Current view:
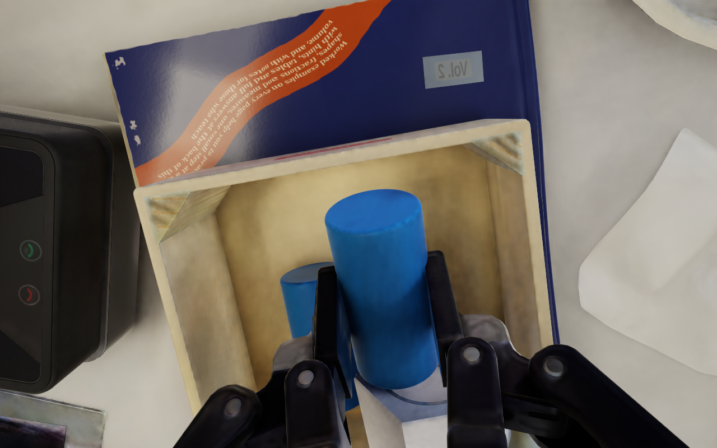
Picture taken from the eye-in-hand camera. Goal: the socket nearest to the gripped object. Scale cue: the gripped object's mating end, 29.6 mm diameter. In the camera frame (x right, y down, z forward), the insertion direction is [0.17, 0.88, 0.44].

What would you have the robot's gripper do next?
Shift the gripped object 10.8 mm right and 3.0 mm toward the camera. Then push it straight in.
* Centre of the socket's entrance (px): [430, 363]
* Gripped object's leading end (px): [398, 359]
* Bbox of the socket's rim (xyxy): [381, 331, 480, 402]
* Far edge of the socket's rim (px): [423, 331]
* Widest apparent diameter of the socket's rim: 100 px
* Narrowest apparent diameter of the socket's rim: 70 px
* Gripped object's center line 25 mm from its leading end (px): [388, 302]
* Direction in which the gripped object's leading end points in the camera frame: [0.17, 0.88, 0.45]
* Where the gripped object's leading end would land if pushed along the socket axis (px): [398, 361]
